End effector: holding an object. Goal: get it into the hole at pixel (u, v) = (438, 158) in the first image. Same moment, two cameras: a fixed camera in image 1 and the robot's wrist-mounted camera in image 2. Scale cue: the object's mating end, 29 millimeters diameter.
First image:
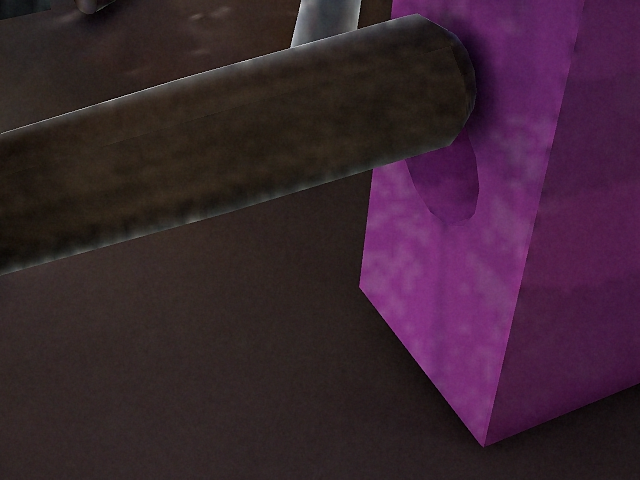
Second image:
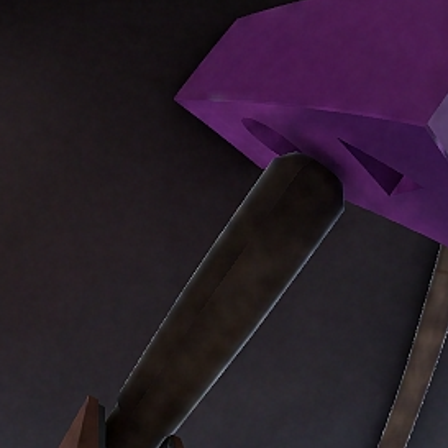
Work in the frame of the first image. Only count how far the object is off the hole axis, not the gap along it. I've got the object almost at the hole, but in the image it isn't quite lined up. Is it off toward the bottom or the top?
top
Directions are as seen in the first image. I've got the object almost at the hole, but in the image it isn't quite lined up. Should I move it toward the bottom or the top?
bottom
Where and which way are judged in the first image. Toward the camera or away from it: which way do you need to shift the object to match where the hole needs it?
Away
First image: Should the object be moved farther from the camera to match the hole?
Yes
